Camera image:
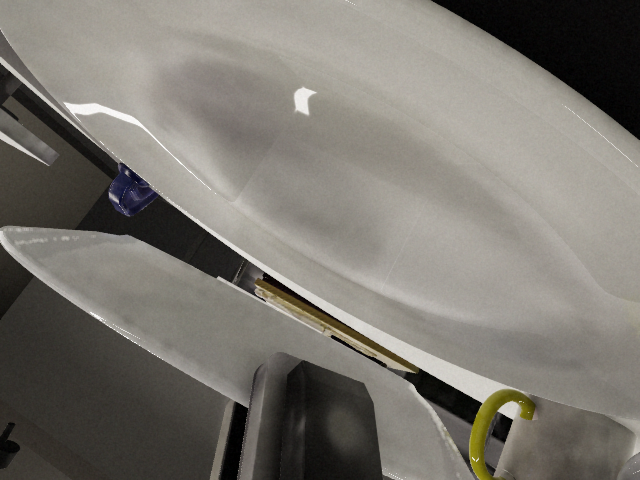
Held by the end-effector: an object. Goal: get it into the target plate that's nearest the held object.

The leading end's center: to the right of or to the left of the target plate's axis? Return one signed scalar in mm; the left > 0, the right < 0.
0
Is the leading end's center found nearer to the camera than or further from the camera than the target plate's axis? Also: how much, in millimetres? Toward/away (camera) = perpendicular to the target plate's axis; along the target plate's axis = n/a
further, 17 mm
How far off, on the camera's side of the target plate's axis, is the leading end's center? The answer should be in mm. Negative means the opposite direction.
-17
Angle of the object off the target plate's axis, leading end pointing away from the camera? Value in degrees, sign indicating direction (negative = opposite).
-0.8
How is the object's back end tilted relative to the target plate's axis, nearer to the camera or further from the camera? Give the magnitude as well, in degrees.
further, 0.8°
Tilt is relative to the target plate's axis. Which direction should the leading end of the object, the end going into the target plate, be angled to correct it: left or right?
right
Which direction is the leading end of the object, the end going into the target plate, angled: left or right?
left
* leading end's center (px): [271, 311]
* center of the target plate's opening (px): [309, 246]
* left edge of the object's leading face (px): [134, 239]
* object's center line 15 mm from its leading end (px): [254, 343]
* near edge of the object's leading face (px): [273, 308]
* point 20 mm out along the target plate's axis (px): [285, 288]
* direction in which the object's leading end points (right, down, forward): [0.45, -0.86, 0.24]
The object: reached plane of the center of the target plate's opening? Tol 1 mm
no
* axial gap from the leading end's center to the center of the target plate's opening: 30 mm
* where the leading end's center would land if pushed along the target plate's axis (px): [304, 253]
